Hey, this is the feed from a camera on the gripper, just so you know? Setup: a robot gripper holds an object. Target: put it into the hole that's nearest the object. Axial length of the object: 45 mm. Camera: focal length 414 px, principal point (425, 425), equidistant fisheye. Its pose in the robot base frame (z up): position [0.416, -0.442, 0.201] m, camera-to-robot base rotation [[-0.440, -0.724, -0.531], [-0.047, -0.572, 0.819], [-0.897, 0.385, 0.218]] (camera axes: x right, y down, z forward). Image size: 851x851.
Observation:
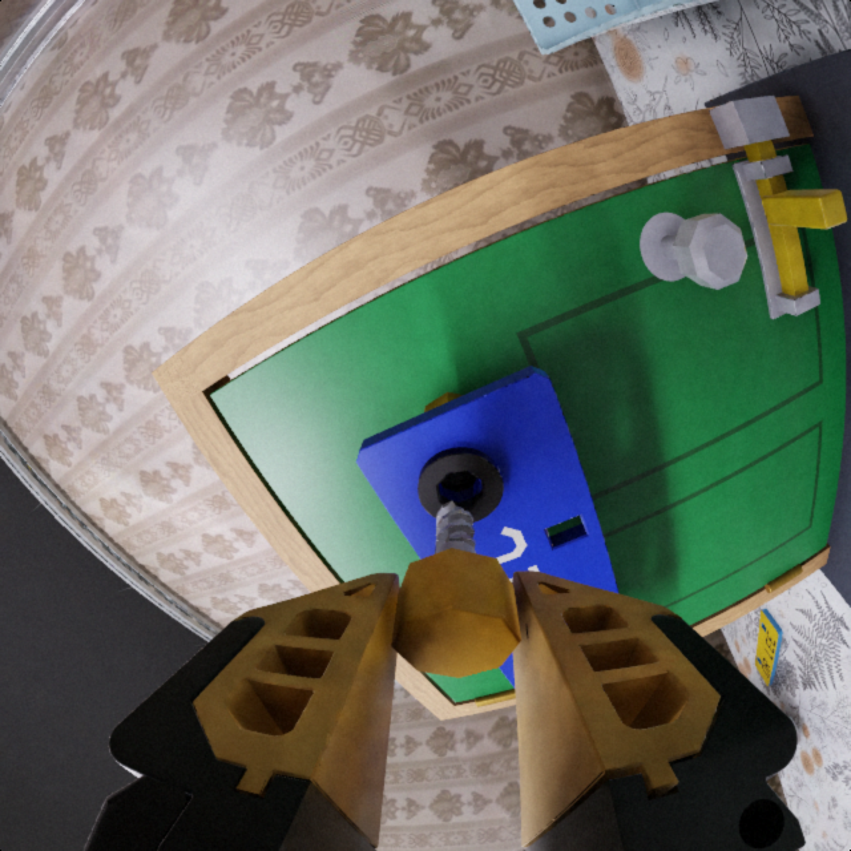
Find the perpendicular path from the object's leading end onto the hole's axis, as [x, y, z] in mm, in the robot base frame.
[4.6, 0.9, -3.9]
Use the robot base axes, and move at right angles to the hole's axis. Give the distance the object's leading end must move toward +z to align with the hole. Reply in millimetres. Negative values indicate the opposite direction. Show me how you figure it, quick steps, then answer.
Move to the right ≈ 1.9 mm, along [-0.36, -0.07, -0.93]
Move further from the camera ≈ -5.8 mm, along [-0.91, -0.18, 0.37]
z: 1.9 × -0.93 + -5.8 × 0.37 = -3.9 mm
Answer: -3.9
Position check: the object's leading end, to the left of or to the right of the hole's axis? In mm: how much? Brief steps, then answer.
Leading end at (454, 513), hole at (460, 491)
Gap along the axis ≈ 2.6 mm
Pushed straight in, it lands at (454, 508)
Its miss has a component of 6.8 px to the left
Scale that way ≈ 3.56 px/mm
Offset = 6.8 / 3.56 = 1.9 mm
Answer: 1.9 mm left
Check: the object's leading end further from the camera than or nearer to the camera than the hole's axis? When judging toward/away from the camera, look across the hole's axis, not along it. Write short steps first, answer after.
Leading end at (454, 513), hole at (460, 491)
Gap along the axis ≈ 2.6 mm
Pushed straight in, it lands at (454, 508)
Its miss has a component of 16.8 px further from the camera
Scale that way ≈ 2.9 px/mm
Offset = 16.8 / 2.9 = 5.8 mm
Answer: Further
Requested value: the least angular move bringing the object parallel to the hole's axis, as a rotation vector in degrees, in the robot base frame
[1, 0, 0]
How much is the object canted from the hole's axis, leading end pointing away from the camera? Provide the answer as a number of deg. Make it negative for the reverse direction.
0
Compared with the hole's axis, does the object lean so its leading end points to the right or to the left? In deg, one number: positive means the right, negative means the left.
1
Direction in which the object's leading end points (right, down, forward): [0.05, -0.42, 0.91]
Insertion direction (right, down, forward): [0.04, -0.42, 0.91]
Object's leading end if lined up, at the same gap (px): (460, 496)
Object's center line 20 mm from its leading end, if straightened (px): (456, 563)
